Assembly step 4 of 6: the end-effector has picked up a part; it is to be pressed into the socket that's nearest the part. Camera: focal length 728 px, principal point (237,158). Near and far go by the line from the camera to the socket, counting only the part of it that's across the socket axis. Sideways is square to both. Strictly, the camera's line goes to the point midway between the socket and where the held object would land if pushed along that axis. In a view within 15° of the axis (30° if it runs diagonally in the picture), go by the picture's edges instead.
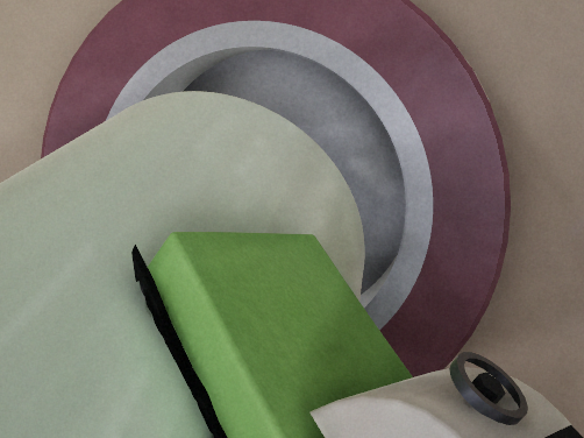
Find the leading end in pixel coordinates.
(214,232)
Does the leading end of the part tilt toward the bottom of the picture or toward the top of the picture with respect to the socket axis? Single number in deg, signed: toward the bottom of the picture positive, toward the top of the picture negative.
-14
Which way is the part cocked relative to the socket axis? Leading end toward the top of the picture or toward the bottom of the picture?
up
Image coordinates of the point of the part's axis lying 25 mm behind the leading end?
(172,296)
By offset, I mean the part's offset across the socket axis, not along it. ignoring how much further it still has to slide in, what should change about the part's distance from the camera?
make it closer
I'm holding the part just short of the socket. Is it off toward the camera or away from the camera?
It's off away from the camera.
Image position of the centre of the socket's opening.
(250,200)
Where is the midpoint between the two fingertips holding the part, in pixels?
(64,357)
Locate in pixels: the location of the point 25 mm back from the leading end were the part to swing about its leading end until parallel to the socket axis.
(168,261)
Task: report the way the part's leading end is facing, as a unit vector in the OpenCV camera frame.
[0.28, -0.39, 0.88]
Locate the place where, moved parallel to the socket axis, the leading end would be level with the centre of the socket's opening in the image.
(240,216)
